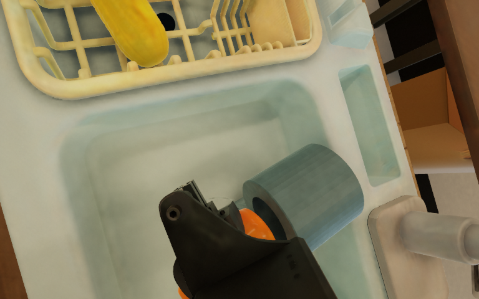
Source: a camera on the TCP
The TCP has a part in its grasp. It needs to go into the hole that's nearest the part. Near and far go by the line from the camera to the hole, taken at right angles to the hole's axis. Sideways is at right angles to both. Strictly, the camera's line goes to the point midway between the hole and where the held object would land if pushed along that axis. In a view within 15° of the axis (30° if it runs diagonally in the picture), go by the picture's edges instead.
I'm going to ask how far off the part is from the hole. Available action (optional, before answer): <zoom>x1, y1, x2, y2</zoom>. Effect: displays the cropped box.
<zoom>110, 89, 320, 299</zoom>
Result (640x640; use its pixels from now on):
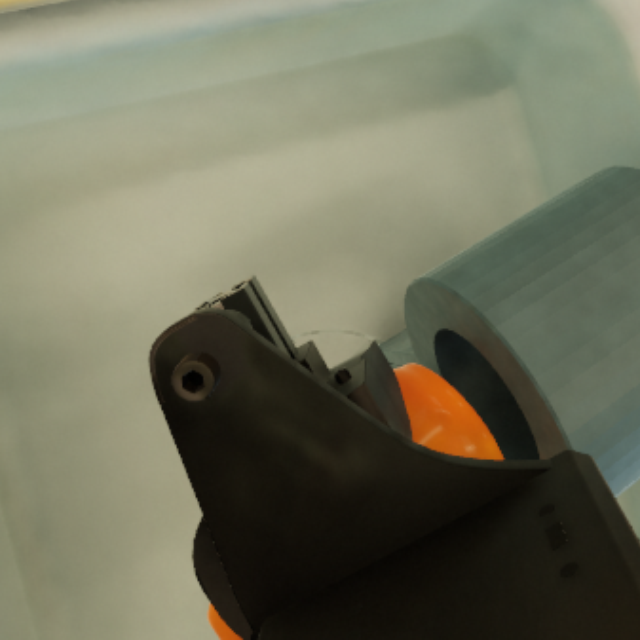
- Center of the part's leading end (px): (457, 420)
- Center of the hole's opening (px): (484, 404)
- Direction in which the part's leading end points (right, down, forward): [0.74, -0.52, 0.42]
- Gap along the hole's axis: 7 mm
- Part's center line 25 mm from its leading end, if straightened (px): (352, 491)
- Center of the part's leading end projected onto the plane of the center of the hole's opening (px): (485, 401)
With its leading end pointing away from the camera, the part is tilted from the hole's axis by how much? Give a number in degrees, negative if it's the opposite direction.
+2
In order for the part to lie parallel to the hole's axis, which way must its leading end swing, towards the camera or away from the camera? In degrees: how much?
2 degrees towards
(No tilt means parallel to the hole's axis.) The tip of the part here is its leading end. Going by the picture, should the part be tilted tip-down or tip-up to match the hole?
tip-down
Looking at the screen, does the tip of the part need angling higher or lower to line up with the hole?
Lower
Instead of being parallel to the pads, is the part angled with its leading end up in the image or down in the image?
Up
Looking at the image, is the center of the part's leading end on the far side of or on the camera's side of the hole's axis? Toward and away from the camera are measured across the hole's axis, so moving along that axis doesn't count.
Camera's side
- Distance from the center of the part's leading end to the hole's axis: 2 mm
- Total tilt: 7 degrees
